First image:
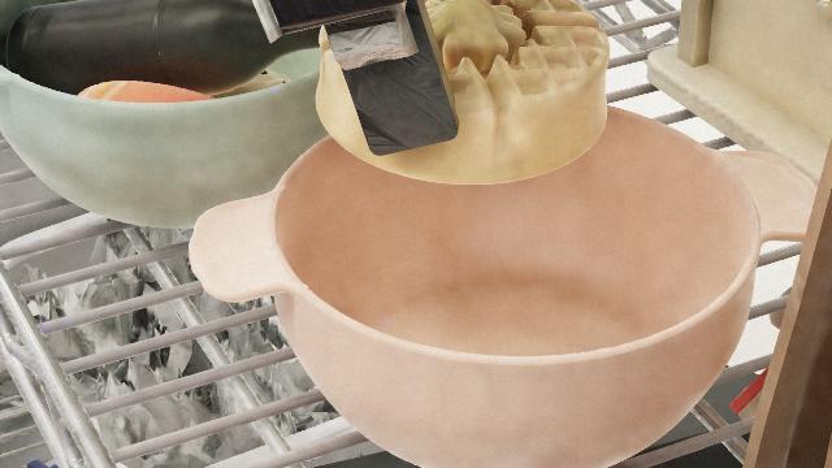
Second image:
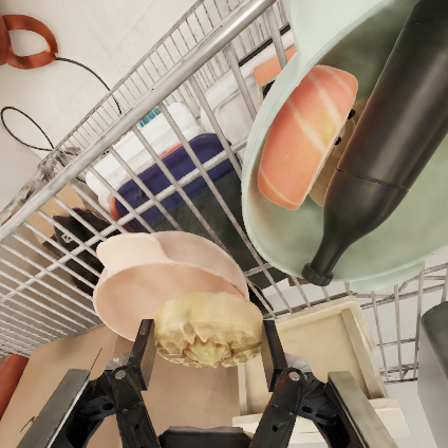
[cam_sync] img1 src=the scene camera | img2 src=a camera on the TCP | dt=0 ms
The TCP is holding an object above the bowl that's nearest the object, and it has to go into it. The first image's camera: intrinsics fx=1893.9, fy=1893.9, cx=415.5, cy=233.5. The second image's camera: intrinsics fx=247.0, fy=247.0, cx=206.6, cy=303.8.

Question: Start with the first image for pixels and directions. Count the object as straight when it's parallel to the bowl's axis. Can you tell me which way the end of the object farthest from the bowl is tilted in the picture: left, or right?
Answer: Right
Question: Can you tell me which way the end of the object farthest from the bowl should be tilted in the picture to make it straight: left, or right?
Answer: Left
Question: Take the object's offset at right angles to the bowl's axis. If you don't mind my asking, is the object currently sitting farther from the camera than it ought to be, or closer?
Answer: farther
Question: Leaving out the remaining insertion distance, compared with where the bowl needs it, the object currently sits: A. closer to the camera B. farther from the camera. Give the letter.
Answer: B
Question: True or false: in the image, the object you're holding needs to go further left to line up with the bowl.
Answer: False
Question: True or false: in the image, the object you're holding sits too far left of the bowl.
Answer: True
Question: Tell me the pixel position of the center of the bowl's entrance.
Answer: [512, 212]
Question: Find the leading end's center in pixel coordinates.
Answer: [461, 111]
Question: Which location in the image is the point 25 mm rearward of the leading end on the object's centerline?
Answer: [465, 22]
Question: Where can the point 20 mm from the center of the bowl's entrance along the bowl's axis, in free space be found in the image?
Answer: [514, 140]
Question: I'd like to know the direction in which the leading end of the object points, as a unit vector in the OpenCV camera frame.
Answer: [-0.03, 0.83, 0.55]
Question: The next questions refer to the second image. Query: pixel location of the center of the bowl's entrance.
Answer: [173, 317]
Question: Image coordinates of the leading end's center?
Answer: [208, 320]
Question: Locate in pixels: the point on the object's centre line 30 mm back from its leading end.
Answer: [207, 361]
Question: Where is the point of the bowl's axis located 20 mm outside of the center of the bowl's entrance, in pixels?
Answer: [170, 340]
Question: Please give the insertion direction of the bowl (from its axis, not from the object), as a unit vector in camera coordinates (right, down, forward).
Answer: [0.03, -0.81, 0.59]
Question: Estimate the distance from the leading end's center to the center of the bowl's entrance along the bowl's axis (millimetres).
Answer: 11.5 mm
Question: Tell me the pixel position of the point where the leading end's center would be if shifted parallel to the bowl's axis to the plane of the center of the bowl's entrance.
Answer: [209, 306]
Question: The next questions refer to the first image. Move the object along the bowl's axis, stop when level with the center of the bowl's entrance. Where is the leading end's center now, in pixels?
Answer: [460, 151]
